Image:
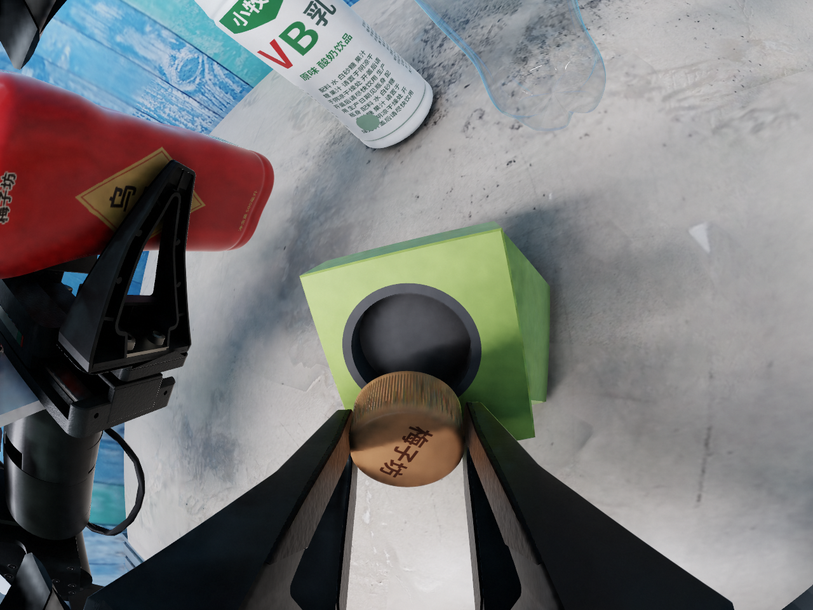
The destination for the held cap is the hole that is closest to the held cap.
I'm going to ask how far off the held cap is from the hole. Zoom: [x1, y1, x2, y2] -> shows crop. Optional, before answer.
[270, 160, 610, 500]
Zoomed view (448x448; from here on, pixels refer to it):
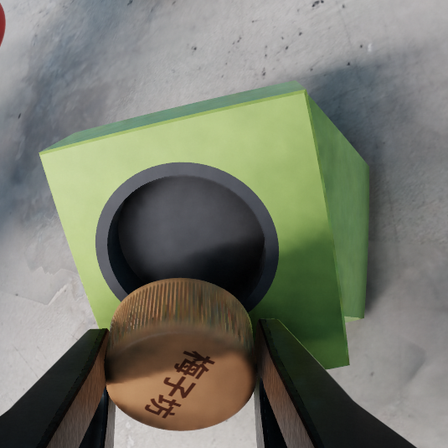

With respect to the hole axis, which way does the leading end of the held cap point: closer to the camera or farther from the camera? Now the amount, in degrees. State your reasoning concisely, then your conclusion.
If it were straight, the held cap would be seen about 35° from end-on
It's seen about 40° from end-on
Its back end leans 40 - 35 = 5° farther from the camera, so its leading end points closer to the camera
Final answer: 5° closer

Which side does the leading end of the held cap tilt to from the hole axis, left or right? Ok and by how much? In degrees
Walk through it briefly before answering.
Leading end at (180, 335)
10 mm back along its center line: (180, 368)
If it were straight, that would be at (174, 363)
The difference has a component of 7.2 px right
At about 5.12 px/mm, that's 7.2 / 5.12 = 1.4 mm
Its back end leans asin(1.4 / 10) = 8° that way, so its leading end points left
Final answer: 8° left

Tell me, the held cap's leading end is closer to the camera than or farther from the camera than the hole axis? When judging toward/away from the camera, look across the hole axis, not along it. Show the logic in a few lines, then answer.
Leading end at (180, 335), hole at (185, 253)
Gap along the axis ≈ 4.3 mm
Pushed straight in, it lands at (183, 325)
Its miss has a component of 70.0 px farther from the camera
Scale that way ≈ 4.09 px/mm
Offset = 70.0 / 4.09 = 17.1 mm
Final answer: farther

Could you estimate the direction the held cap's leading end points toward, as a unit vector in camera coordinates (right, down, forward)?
[0.02, -0.39, 0.92]
